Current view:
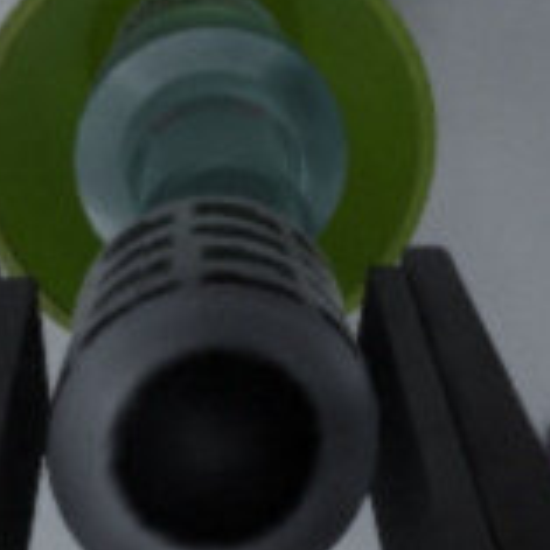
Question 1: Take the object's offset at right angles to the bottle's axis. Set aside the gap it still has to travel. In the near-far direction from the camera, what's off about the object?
It's too far from the camera.
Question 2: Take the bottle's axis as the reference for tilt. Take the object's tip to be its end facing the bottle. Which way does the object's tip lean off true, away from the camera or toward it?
Away
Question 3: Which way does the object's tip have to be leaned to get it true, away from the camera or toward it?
Toward
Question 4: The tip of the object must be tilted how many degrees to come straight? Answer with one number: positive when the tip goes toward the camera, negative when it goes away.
+6°
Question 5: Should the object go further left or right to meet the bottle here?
right
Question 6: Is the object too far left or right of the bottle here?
left
